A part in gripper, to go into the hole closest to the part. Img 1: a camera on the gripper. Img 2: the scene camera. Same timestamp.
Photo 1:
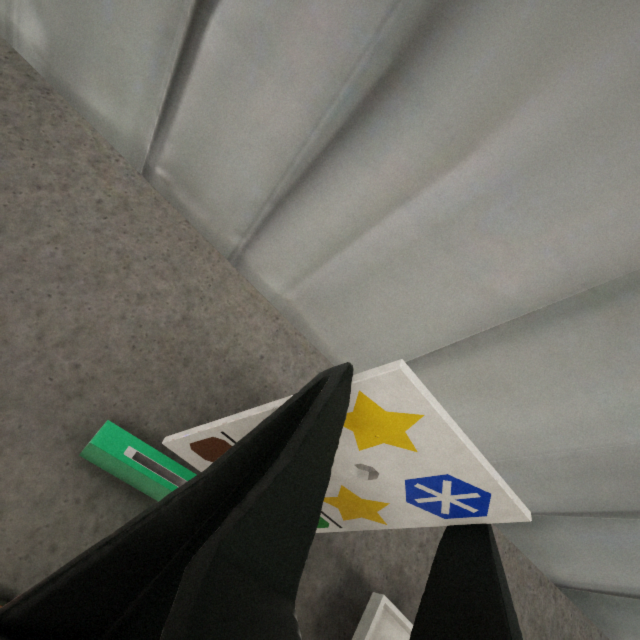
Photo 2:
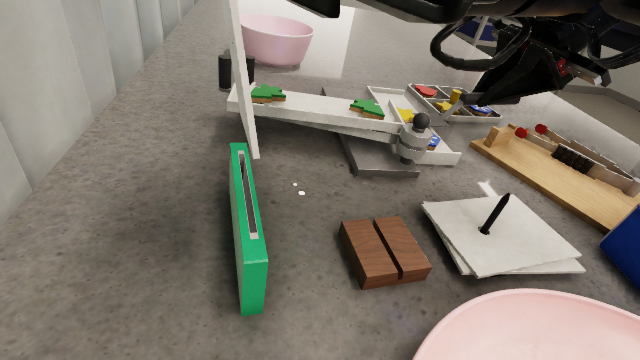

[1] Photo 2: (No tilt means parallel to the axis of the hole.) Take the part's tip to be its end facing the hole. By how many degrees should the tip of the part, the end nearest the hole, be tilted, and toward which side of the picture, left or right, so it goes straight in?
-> 11° to the left

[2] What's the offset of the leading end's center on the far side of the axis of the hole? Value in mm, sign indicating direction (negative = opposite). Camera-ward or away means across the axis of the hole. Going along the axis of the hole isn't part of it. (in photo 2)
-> 0.0

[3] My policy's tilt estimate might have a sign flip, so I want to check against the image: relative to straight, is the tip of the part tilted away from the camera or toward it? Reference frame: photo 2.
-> The tip is tilted toward the camera.

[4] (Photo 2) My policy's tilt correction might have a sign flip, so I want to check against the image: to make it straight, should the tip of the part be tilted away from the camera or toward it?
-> The tip should be tilted away from the camera.

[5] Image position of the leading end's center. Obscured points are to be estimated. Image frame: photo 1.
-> [230, 489]

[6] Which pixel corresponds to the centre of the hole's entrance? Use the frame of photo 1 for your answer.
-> [200, 494]

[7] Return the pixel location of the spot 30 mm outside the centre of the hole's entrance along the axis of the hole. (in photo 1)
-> [223, 491]

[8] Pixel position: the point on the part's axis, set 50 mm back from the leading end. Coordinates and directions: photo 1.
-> [322, 474]

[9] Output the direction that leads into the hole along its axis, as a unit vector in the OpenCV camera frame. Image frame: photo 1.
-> [-0.54, 0.37, 0.75]

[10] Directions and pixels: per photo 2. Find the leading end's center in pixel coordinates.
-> [248, 133]

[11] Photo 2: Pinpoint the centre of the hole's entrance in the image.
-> [246, 187]

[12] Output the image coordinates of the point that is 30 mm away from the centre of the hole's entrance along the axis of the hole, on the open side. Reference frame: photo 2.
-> [248, 145]

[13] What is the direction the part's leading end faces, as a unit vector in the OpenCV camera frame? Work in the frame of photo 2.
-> [0.04, 0.88, 0.47]

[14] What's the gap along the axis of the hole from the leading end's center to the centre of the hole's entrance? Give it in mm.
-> 37.8 mm

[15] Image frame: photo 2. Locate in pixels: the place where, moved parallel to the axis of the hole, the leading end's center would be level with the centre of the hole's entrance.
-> [246, 187]

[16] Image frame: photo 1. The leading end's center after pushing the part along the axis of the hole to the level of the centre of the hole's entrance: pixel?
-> [200, 494]
